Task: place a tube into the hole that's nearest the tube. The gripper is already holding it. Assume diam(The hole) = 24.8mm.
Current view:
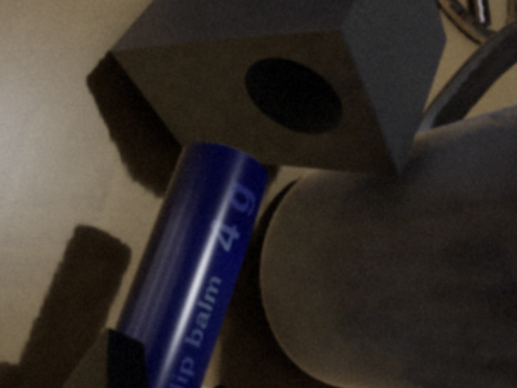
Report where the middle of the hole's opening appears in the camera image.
(292,98)
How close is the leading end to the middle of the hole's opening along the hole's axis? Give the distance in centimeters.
2.5 cm
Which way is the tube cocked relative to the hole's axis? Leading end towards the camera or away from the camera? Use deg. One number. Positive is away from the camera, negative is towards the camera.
-2.3
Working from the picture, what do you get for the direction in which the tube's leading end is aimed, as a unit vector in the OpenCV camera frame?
[0.31, -0.86, 0.41]
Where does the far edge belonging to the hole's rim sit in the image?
(277,123)
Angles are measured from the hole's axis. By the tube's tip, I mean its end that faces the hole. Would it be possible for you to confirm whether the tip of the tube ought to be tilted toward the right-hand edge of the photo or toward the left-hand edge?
It ought to be tilted toward the right-hand edge.
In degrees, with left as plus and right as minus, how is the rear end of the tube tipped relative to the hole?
-10.7°
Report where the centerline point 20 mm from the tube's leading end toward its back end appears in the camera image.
(194,252)
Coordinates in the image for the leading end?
(225,164)
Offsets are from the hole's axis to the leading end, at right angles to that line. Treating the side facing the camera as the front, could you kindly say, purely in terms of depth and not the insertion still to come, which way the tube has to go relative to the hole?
Toward the back
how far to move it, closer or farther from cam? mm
farther, 1 mm
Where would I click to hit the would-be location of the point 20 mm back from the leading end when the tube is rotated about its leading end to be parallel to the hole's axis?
(178,243)
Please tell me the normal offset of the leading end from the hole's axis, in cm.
0.6
